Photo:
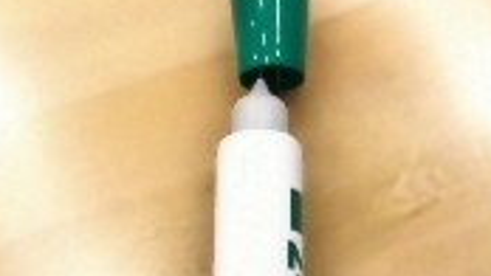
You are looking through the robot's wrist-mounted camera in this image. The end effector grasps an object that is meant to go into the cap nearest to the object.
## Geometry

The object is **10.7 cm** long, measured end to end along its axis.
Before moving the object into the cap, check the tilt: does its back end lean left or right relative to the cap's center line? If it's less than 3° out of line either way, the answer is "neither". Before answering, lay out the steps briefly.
Leading end at (260, 78)
30 mm back along its center line: (259, 211)
If it were straight, that would be at (263, 212)
The difference has a component of 3.6 px left
At about 4.96 px/mm, that's 3.6 / 4.96 = 0.7 mm
Its back end leans asin(0.7 / 30) = 1° that way, so its leading end points right
Final answer: neither

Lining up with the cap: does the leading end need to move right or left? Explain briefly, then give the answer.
Leading end at (260, 78), cap at (271, 79)
Gap along the axis ≈ 0.6 mm
Pushed straight in, it lands at (260, 76)
Its miss has a component of 11.7 px left
Scale that way ≈ 4.63 px/mm
Offset = 11.7 / 4.63 = 2.5 mm
Final answer: right
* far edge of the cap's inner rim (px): (272, 92)
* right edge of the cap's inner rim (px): (303, 78)
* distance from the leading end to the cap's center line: 3.0 mm
